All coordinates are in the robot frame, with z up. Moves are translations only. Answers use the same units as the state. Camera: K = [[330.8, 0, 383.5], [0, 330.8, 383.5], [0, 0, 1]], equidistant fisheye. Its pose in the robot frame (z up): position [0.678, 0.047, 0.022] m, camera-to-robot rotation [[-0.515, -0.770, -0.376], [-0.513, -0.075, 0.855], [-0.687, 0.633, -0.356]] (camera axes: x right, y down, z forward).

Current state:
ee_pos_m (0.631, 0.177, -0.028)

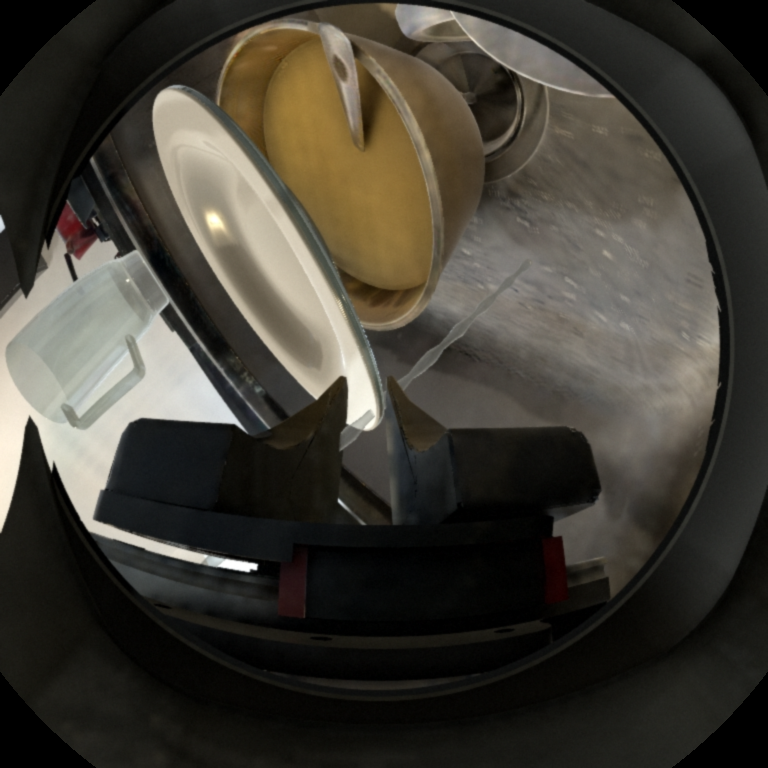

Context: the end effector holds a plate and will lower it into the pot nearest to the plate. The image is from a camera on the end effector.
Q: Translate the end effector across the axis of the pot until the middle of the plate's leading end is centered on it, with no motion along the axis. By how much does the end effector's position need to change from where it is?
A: (0.025, -0.011, 0.000)
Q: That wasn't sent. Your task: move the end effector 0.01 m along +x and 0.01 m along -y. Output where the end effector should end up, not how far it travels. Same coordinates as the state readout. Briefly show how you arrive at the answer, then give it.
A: Now at (0.631, 0.177, -0.028)
Move by (0.010, -0.010, 0.000)
x: 0.631 + 0.010 = 0.641
y: 0.177 - 0.010 = 0.167
z: -0.028 + 0.000 = -0.028
Answer: (0.641, 0.167, -0.028)
